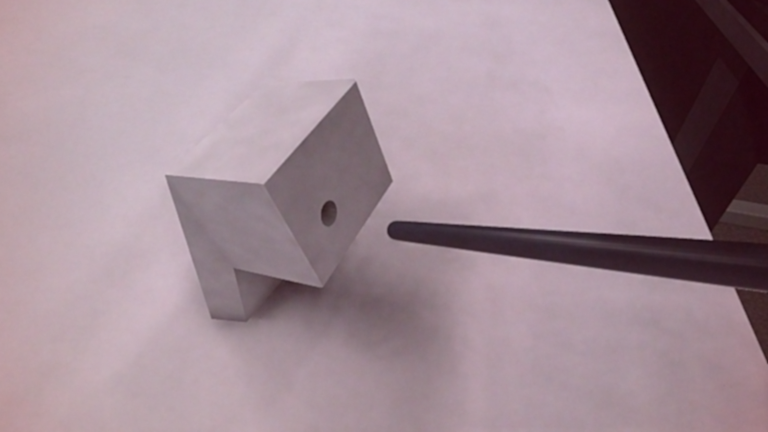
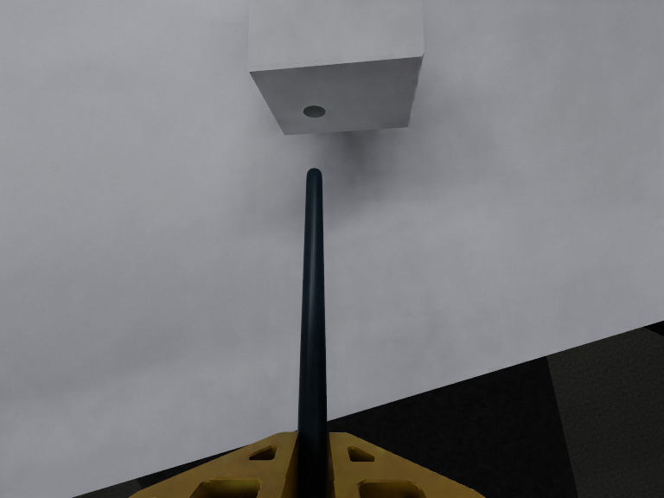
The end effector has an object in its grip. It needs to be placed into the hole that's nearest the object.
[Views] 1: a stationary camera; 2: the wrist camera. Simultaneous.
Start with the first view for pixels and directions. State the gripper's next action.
Shift the object 1.9 mm up in the image and 1.5 mm towards the camera. Then push it straight in.
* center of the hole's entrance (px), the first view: (329, 213)
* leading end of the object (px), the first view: (388, 229)
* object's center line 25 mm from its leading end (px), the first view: (497, 240)
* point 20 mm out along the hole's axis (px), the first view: (403, 222)
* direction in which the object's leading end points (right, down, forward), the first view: [-0.84, -0.07, 0.54]
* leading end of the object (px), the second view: (314, 168)
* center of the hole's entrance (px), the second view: (314, 111)
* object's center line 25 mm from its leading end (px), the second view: (313, 256)
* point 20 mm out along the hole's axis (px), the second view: (314, 180)
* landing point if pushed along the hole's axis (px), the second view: (314, 116)
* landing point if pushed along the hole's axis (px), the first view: (331, 222)
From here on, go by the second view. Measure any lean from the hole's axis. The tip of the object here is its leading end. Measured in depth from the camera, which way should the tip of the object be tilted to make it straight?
Toward the camera
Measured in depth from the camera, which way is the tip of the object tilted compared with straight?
Away from the camera
